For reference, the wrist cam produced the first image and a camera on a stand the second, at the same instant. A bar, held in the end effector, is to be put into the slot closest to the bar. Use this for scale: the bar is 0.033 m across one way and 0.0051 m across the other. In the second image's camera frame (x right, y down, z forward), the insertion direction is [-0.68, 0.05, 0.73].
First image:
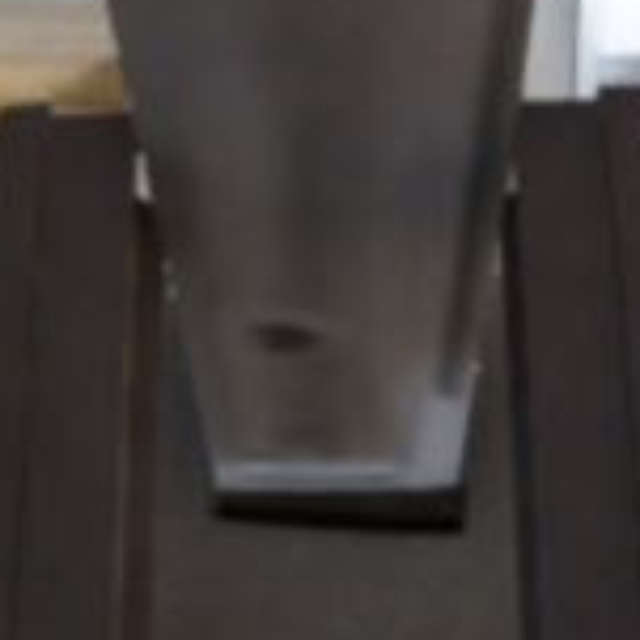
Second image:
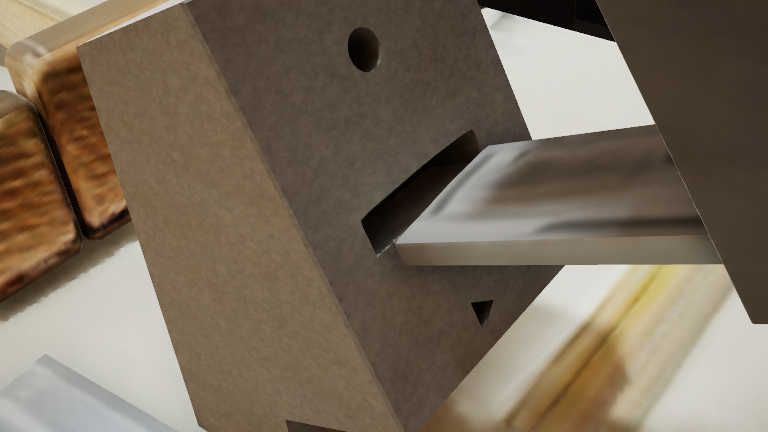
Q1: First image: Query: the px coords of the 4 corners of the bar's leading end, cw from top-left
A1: (216, 454), (456, 451), (457, 485), (215, 489)
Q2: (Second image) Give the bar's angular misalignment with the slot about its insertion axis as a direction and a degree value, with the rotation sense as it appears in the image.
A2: anticlockwise 4.6 deg
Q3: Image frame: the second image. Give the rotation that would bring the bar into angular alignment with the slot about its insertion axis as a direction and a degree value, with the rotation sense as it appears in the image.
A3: clockwise 4.6 deg
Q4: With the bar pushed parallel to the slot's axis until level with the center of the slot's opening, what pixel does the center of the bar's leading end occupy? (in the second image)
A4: (435, 202)
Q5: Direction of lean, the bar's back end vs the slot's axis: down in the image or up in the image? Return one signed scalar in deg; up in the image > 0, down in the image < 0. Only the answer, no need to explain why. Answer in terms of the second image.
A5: -0.3
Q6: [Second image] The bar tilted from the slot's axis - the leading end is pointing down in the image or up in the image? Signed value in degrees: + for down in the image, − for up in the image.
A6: -0.3
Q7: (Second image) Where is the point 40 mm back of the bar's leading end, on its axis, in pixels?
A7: (636, 187)
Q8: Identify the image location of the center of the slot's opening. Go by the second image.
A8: (426, 187)
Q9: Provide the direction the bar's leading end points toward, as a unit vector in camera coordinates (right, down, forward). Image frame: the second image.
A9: [-0.68, 0.04, 0.73]
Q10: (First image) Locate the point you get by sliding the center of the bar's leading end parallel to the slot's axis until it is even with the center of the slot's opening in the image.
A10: (336, 479)
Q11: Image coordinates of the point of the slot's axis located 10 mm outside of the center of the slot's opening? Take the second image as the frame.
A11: (466, 183)
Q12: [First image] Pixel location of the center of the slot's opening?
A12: (337, 502)
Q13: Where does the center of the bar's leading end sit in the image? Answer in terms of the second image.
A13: (448, 201)
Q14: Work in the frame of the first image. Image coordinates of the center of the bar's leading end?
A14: (336, 470)
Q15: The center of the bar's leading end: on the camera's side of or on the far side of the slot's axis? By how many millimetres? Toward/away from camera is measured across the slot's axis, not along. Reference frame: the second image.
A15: far side, 2 mm
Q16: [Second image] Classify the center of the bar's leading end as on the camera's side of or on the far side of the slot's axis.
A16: far side
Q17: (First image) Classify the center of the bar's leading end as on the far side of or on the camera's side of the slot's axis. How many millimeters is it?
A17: far side, 3 mm
